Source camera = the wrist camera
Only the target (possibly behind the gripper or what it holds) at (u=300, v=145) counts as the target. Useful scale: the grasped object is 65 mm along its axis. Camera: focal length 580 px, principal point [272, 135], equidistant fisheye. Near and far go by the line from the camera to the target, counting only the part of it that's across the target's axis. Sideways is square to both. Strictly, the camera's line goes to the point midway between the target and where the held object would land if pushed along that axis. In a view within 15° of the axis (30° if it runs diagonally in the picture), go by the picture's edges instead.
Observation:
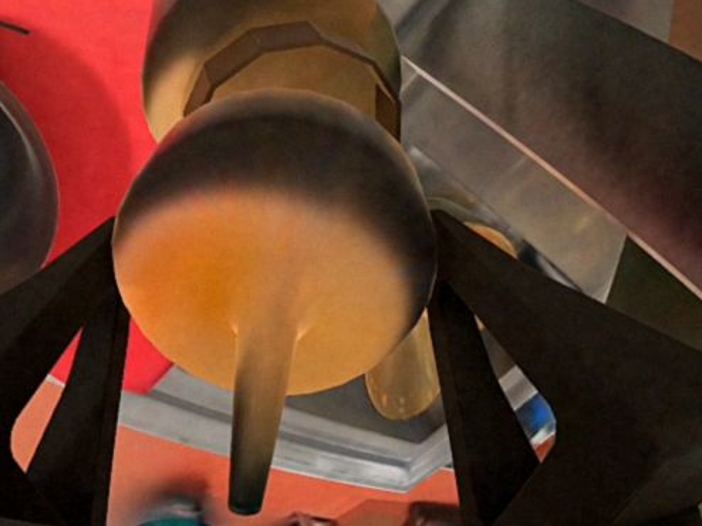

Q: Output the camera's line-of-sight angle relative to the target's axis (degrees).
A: 33°
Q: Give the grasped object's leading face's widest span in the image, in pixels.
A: 291 px
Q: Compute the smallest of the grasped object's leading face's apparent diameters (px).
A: 256 px
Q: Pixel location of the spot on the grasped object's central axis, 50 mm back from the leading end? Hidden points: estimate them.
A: [280, 408]
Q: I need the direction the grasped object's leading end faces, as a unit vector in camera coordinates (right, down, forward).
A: [0.01, -0.33, 0.94]
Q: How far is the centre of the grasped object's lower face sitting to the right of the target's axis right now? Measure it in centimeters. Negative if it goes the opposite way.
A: -1.19
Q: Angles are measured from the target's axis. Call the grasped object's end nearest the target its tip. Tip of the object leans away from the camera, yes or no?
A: Yes
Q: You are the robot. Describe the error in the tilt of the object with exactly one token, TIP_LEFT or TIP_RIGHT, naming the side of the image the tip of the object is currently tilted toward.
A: TIP_RIGHT
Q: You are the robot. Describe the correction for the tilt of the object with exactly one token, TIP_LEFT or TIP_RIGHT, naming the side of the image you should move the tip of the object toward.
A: TIP_LEFT
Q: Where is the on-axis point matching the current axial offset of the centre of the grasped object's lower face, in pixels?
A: [333, 209]
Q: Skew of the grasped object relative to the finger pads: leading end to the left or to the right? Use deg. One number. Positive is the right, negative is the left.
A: 1
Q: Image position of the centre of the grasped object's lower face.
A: [280, 231]
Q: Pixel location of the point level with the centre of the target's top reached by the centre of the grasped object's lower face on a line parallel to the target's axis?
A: [255, 164]
